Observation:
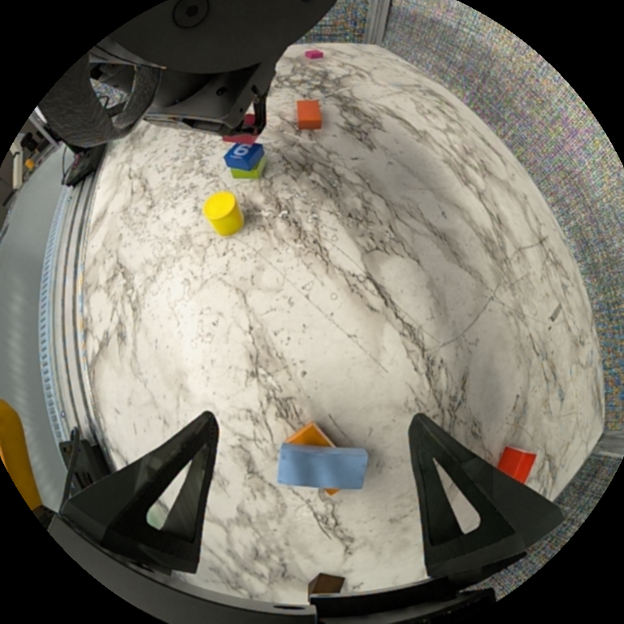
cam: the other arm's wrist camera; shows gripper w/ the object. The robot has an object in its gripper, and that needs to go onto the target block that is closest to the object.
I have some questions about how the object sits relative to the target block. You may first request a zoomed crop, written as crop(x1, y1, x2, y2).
crop(210, 110, 310, 210)
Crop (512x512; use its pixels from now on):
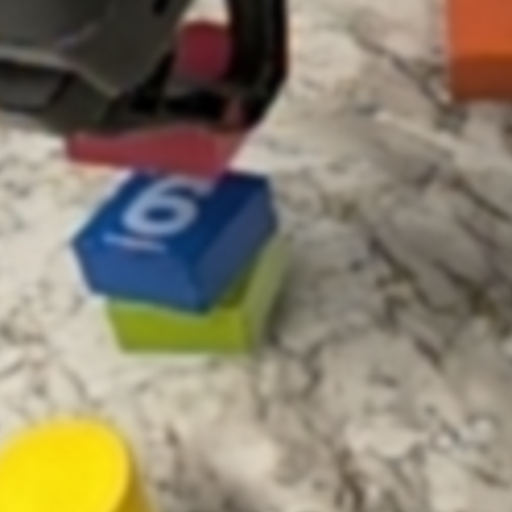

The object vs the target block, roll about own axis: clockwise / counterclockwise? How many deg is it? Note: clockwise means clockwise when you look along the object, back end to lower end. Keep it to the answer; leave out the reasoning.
Counterclockwise, 7°

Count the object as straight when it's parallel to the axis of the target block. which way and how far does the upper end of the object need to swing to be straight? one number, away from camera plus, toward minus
+5°

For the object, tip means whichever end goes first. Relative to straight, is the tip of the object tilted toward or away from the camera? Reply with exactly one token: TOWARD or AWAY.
AWAY

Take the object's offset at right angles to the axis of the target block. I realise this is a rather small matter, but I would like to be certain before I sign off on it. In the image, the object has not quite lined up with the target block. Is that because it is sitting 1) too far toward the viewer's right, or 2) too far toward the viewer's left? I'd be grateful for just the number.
1

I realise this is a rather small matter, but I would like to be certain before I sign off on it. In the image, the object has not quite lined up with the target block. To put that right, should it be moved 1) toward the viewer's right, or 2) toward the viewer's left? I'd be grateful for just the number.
2

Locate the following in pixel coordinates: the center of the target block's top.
(168, 205)

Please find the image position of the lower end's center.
(176, 124)

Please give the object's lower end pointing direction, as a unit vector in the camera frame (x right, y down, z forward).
[-0.08, 0.14, 0.99]

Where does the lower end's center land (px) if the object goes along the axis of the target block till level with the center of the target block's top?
(196, 202)
